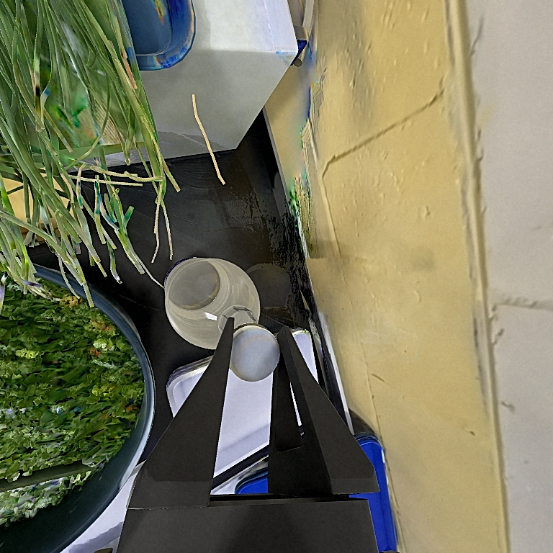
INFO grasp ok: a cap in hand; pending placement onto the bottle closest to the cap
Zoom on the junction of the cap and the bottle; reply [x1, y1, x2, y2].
[200, 280, 310, 390]
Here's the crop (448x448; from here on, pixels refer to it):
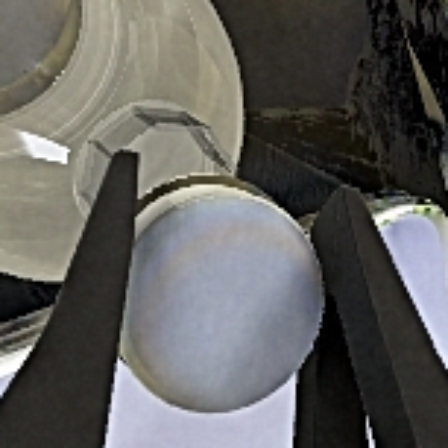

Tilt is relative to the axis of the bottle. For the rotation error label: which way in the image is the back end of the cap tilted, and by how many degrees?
Left, 10.2°

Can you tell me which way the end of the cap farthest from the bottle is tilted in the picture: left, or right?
Left

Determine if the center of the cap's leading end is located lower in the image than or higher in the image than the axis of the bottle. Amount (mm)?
Lower, 9 mm

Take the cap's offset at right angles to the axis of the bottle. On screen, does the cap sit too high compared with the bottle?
No

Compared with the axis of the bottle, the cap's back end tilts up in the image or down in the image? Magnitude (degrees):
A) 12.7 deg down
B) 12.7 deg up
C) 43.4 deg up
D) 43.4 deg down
B

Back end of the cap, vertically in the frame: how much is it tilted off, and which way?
12.7°, up

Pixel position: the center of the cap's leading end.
(202,280)

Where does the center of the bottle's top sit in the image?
(170,192)

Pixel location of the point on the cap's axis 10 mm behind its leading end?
(213,292)

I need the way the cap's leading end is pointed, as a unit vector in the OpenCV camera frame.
[-0.27, 0.14, 0.95]

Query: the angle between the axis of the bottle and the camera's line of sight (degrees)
24.8 deg

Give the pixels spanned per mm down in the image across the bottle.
5.6

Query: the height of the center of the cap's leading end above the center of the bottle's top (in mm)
18 mm

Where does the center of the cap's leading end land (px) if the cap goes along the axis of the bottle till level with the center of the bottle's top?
(166,241)
